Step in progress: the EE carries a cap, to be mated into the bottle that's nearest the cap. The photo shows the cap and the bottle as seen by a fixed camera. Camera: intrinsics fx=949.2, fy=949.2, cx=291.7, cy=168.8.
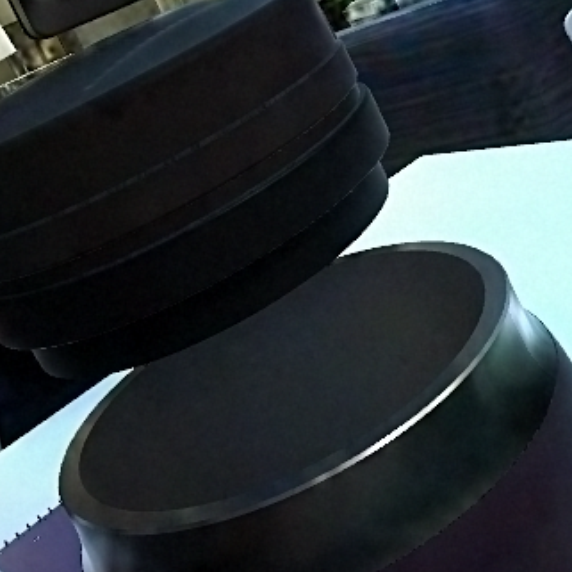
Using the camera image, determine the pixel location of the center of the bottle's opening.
(278, 361)
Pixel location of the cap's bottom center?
(213, 261)
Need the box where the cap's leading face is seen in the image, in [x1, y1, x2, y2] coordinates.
[40, 167, 389, 378]
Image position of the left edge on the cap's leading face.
(40, 354)
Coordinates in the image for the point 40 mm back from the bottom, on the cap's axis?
(107, 63)
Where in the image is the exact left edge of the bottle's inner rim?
(78, 466)
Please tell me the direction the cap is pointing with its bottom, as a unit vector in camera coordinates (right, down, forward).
[0.44, 0.87, 0.23]
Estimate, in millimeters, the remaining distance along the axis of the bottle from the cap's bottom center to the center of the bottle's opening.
13.3 mm
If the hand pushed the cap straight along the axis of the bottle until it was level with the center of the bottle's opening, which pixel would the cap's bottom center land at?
(245, 323)
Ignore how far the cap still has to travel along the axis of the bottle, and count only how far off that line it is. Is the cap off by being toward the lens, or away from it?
Away from the lens, 23.4 mm.
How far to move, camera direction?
23.4 mm toward the camera.
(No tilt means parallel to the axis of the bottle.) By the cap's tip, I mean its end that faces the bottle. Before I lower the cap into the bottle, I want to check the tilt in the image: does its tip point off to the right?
Yes
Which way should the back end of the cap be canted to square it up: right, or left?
It should be canted right.
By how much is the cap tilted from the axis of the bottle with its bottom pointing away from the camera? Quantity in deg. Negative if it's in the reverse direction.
1
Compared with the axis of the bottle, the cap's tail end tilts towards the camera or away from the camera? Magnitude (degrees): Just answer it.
towards, 1°
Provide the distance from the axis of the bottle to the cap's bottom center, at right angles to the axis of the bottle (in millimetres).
23.5 mm
